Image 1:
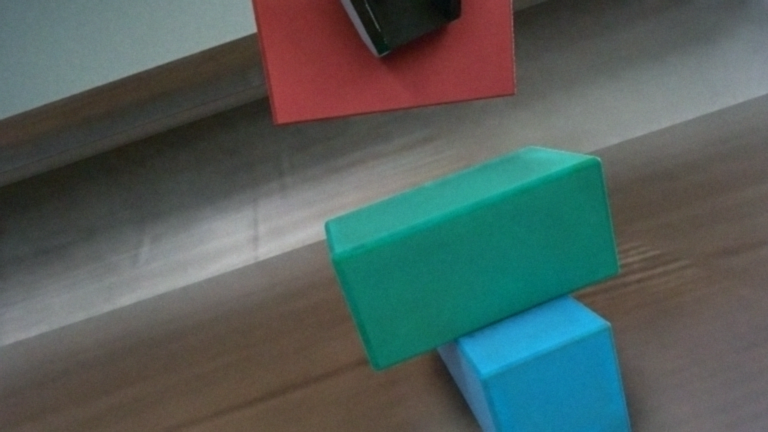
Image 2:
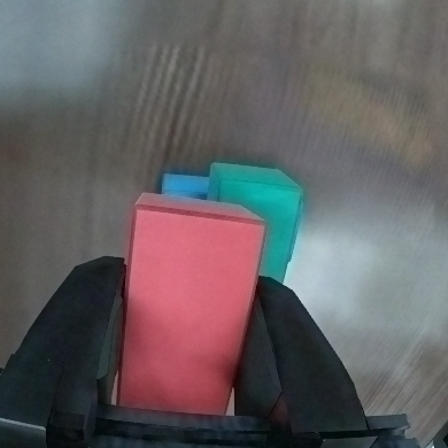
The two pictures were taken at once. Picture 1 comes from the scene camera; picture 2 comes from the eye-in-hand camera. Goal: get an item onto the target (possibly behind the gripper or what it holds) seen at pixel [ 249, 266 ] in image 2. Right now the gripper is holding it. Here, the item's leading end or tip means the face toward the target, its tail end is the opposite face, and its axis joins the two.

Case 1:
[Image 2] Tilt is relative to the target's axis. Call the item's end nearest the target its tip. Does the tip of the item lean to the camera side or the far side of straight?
It leans to the far side, by 11°.
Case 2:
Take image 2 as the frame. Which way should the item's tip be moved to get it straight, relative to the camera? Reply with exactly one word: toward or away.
toward
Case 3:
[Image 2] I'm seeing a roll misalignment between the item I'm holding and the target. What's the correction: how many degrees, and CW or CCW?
3° CCW
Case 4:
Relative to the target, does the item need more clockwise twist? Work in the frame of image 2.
No.
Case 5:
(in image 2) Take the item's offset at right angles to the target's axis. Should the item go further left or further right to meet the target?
right
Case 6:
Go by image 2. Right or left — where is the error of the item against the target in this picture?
Left
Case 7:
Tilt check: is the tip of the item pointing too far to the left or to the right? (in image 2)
left
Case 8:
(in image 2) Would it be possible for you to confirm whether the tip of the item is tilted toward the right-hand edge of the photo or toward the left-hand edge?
It is tilted toward the left-hand edge.
